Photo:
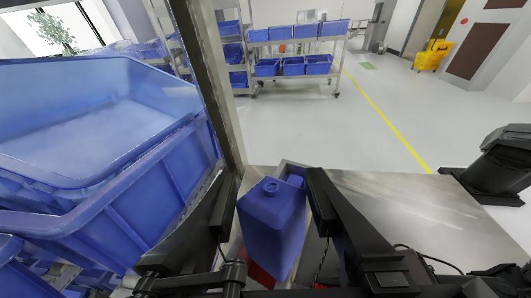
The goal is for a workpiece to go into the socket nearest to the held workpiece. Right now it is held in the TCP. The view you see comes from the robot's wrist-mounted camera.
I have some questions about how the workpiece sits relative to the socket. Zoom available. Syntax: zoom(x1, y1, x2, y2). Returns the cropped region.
zoom(180, 138, 340, 298)
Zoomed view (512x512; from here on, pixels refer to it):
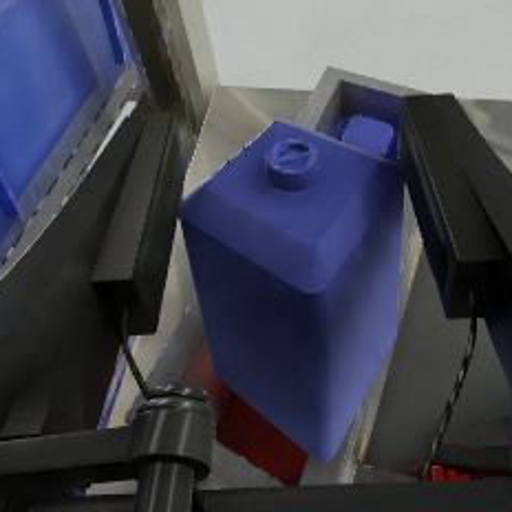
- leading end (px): (306, 350)
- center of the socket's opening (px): (263, 363)
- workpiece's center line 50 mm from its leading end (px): (297, 237)
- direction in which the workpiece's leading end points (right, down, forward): [0.08, 0.89, 0.45]
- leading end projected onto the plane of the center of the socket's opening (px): (307, 361)
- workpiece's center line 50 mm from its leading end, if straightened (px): (298, 277)

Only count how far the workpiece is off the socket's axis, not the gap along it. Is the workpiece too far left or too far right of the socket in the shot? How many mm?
Right, 14.3 mm

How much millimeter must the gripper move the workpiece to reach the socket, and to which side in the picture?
14.3 mm to the left

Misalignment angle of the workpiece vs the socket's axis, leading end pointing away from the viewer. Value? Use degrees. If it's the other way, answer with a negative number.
-13

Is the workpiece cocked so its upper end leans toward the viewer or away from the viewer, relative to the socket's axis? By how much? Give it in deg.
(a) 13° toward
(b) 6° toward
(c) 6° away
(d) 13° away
d

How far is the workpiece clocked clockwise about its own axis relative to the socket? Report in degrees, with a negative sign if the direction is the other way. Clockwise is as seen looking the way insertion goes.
10

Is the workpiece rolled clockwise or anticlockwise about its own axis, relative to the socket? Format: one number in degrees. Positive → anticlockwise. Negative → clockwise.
-10
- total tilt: 13°
